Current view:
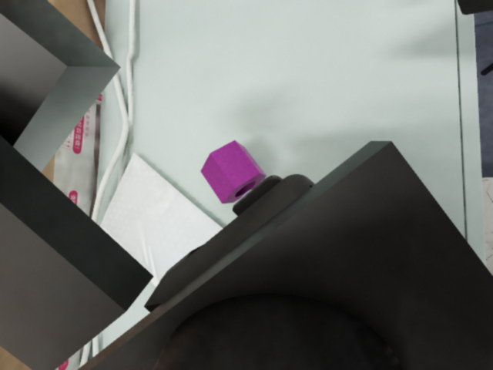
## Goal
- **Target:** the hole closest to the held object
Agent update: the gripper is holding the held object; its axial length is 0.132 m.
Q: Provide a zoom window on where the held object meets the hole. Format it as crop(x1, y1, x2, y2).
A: crop(200, 140, 300, 240)
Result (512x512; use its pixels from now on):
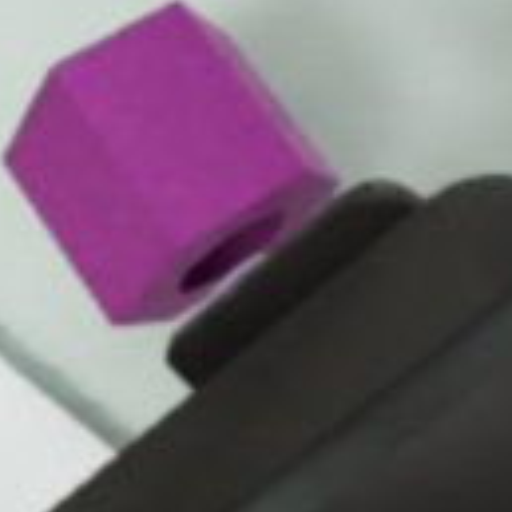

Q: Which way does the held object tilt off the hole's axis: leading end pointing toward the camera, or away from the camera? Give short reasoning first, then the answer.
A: If it were straight, the held object would be seen about 78° from end-on
It's seen about 71° from end-on
Its tail end leans 78 - 71 = 7° toward the camera, so its leading end points away from the camera
Answer: away

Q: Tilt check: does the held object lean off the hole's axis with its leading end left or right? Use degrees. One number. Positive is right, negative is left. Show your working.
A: Leading end at [244, 273]
10 mm back along its center line: [280, 323]
If it were straight, that would be at [282, 325]
The difference has a component of 0.3 px left
At about 6.57 px/mm, that's 0.3 / 6.57 = 0.0 mm
Its tail end leans asin(0.0 / 10) = 0° that way
Answer: 0

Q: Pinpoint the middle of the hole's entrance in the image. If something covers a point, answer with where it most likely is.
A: [232, 253]

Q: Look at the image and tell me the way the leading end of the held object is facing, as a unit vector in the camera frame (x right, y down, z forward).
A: [-0.55, -0.76, 0.36]

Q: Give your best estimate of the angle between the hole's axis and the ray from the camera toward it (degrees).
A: 77 degrees

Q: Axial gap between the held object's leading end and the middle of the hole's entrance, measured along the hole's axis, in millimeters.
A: 3.7 mm

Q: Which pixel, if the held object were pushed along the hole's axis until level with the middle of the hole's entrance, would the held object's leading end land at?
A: [231, 254]

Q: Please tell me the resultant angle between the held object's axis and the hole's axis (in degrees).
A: 7 degrees
